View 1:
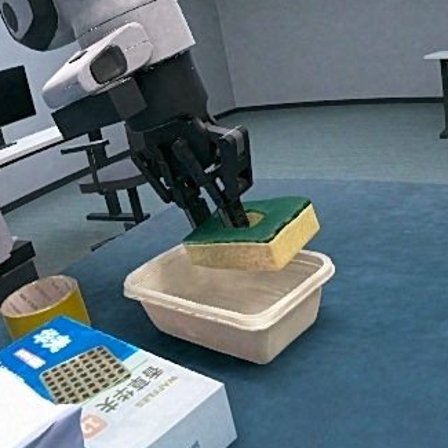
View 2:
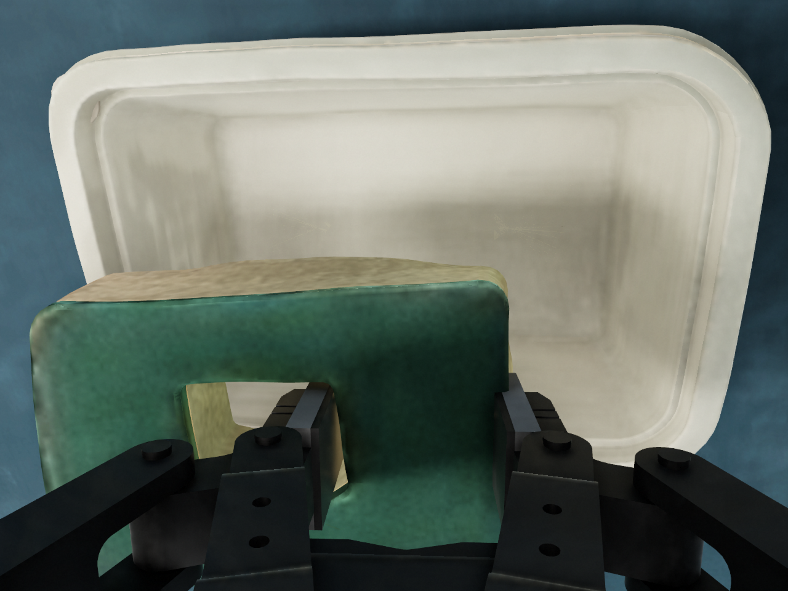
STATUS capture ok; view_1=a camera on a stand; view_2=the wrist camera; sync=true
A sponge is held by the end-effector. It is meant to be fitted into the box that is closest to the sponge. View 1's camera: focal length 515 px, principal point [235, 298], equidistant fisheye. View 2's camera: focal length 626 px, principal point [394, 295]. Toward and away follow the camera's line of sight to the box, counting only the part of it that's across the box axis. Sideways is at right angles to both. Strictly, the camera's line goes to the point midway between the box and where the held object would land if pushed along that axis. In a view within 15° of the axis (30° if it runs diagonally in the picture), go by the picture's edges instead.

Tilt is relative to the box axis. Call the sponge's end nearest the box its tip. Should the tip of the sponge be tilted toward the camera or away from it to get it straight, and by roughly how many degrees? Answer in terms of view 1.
Toward the camera, 3.6°
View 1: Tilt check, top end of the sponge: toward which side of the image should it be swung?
Right
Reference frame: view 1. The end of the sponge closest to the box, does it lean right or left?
It leans right.
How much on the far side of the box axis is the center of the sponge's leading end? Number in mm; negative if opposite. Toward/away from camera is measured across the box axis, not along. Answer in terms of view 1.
1.9
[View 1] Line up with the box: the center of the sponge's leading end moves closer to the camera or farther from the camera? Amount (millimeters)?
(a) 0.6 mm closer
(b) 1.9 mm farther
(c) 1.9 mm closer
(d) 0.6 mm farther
c
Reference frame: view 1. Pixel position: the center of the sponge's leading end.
[252, 247]
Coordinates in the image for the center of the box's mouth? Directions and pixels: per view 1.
[222, 271]
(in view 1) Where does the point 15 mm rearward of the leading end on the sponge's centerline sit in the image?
[246, 233]
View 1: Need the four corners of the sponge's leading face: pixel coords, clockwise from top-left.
[186, 266], [232, 225], [323, 226], [278, 275]
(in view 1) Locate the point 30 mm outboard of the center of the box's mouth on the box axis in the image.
[215, 241]
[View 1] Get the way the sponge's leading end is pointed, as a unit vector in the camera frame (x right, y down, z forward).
[0.37, 0.78, 0.50]
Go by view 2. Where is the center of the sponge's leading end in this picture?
[304, 390]
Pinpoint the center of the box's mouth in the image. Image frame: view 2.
[386, 288]
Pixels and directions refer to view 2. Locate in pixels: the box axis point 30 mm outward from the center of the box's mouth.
[366, 337]
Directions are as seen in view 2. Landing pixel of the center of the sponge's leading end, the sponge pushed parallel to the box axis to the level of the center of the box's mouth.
[320, 359]
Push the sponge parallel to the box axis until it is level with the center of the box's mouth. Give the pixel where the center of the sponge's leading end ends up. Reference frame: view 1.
[255, 263]
